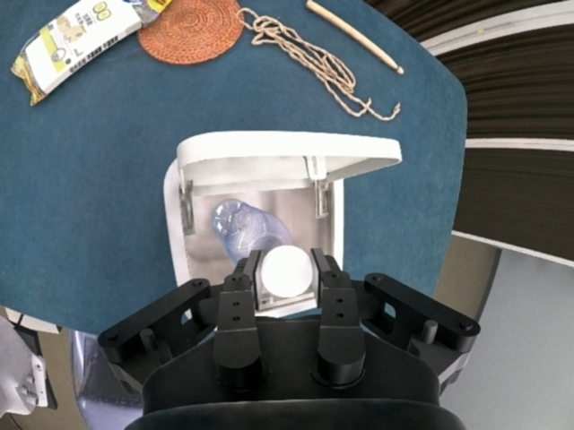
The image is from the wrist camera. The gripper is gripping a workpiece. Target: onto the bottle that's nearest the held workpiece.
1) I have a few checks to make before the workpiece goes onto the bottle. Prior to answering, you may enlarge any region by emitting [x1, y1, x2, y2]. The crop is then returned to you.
[210, 210, 330, 330]
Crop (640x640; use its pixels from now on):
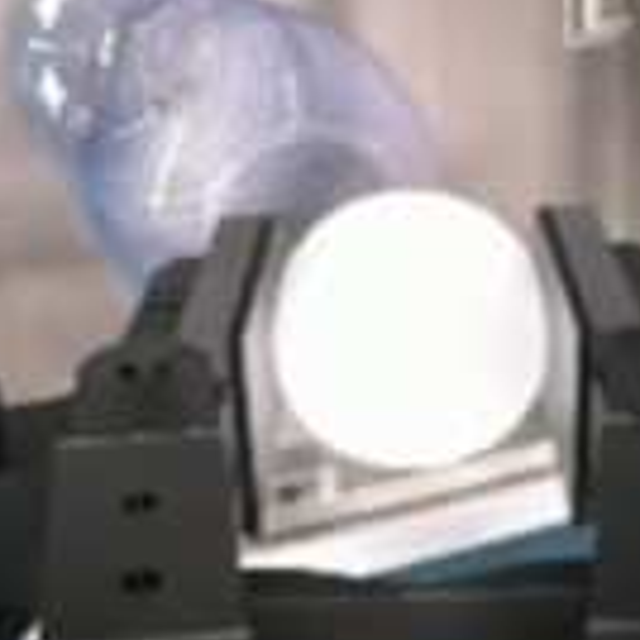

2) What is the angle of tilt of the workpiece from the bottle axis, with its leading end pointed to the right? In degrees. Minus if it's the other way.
22

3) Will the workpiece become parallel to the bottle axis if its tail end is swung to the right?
Yes

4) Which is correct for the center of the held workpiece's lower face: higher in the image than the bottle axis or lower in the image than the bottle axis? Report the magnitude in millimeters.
Lower, 0.5 mm

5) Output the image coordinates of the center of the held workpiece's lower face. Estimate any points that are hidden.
(409, 314)

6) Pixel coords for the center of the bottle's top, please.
(309, 225)

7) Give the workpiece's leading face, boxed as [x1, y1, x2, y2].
[276, 189, 542, 429]

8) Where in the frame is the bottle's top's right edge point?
(410, 213)

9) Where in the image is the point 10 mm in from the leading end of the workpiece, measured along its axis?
(411, 351)

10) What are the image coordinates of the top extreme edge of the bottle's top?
(307, 119)

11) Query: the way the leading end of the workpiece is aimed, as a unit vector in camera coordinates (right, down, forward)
[-0.01, -0.21, 0.98]

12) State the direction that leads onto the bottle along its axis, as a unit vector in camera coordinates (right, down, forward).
[-0.39, -0.15, 0.91]

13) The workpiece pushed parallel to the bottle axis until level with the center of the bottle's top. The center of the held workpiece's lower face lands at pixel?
(313, 228)
